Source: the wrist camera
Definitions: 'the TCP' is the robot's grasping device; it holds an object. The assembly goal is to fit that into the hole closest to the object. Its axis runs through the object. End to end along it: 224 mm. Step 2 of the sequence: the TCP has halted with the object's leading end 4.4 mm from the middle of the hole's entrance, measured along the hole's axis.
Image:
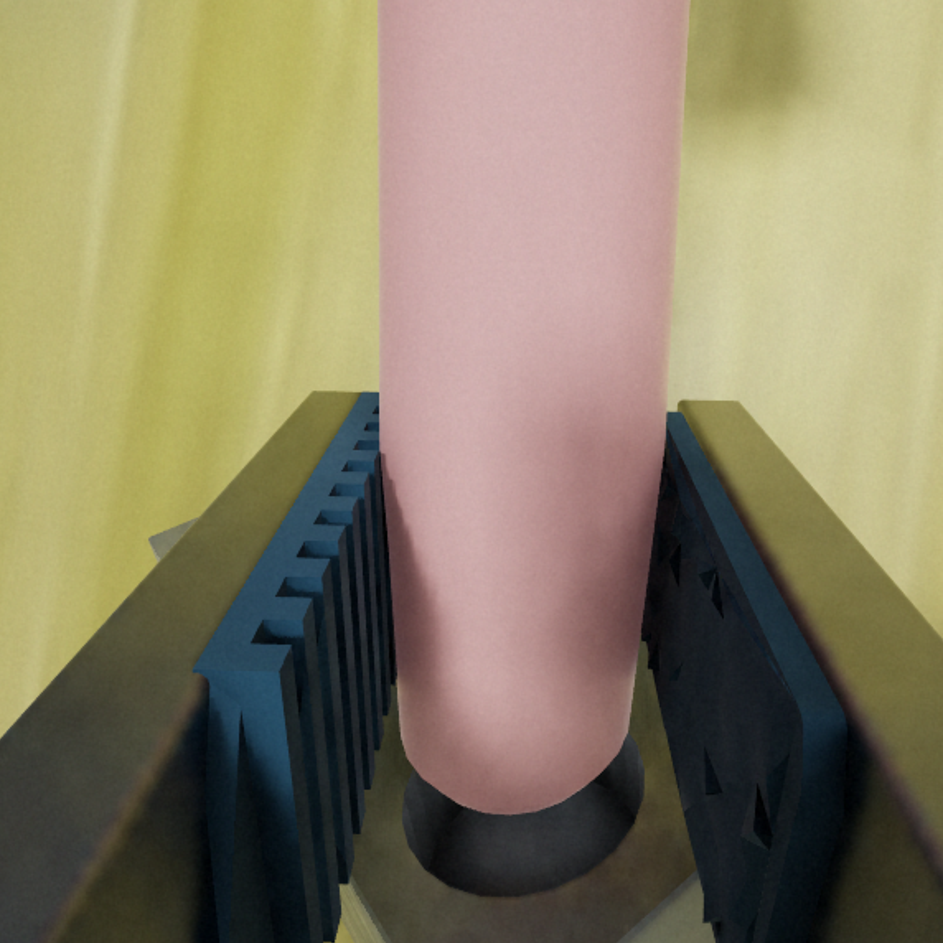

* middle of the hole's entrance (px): (522,781)
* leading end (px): (515,738)
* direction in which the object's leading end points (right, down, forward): [0.00, 0.89, 0.45]
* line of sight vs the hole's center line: 39°
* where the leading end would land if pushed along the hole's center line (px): (520,767)
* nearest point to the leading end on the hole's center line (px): (518,752)
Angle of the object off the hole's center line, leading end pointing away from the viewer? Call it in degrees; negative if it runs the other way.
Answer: 0
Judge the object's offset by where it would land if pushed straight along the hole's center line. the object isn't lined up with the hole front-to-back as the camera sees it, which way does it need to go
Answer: forward, toward the camera
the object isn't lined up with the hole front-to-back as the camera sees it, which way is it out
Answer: back, away from the camera
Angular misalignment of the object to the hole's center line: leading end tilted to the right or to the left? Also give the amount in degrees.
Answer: left, 7°
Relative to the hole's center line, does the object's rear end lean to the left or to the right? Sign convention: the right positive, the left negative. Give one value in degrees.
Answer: 7
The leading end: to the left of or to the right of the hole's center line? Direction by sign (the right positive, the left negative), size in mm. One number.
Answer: 0.0
